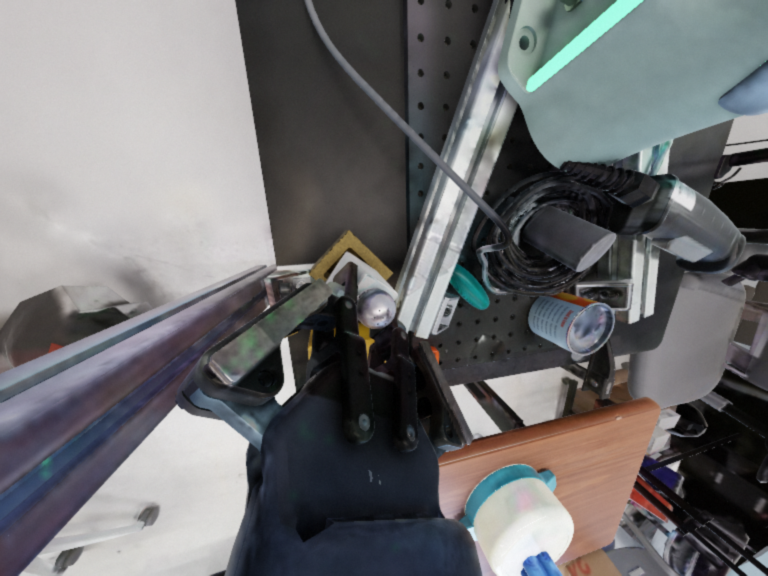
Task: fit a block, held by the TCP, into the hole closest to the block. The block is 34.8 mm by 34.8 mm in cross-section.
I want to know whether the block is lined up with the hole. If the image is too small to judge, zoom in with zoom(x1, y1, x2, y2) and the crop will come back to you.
zoom(310, 220, 420, 330)
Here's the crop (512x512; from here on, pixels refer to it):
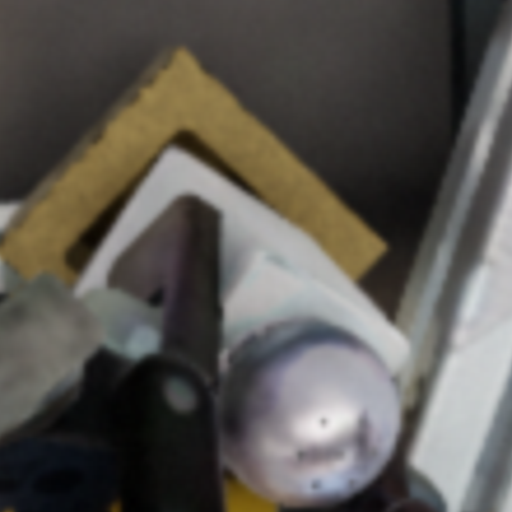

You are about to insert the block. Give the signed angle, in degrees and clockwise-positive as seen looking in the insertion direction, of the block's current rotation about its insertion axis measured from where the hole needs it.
-7.8°

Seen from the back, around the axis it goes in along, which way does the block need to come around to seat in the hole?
Clockwise

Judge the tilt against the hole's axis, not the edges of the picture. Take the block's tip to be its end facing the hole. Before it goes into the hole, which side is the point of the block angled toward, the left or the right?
It's angled toward the left.

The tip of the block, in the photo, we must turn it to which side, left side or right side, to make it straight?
right

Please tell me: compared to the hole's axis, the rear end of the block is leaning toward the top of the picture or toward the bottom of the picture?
down

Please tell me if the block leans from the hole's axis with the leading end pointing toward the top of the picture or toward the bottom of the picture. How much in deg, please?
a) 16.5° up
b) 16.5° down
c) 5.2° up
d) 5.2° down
c

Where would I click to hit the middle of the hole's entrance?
[190, 252]

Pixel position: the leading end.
[192, 267]

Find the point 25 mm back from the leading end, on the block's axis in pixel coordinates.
[226, 310]

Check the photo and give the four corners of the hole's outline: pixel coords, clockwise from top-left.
[184, 123], [315, 246], [195, 373], [58, 258]

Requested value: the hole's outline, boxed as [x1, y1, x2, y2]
[58, 123, 315, 373]

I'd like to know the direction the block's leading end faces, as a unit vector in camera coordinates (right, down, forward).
[-0.35, -0.33, 0.87]

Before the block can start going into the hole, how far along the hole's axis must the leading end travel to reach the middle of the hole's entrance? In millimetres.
Hard to tell when looking along the axis: about 6 to 28 mm. A look from the side would help.

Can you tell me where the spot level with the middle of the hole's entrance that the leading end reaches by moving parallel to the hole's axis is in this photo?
[188, 257]

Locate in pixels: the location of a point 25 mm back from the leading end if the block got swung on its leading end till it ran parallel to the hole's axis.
[203, 299]
